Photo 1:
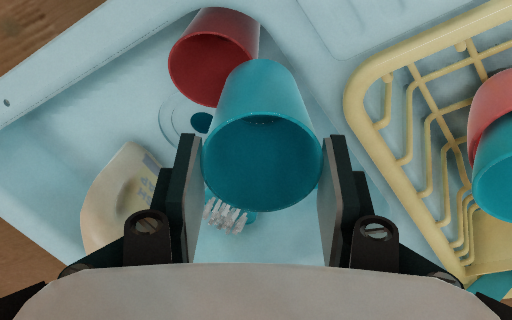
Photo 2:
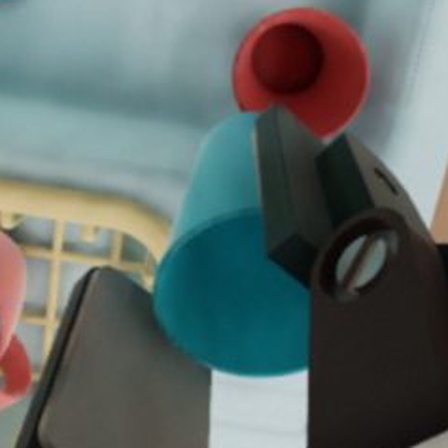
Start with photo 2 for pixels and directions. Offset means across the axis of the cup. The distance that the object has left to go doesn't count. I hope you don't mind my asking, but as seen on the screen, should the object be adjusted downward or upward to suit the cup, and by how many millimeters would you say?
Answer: Upward, 20.8 mm
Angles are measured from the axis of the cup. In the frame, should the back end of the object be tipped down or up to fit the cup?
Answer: up
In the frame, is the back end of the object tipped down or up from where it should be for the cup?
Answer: down
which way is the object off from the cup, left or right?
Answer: left
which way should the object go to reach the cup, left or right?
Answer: right
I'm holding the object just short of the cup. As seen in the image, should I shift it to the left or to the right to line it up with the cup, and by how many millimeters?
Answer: To the right, 14.3 mm
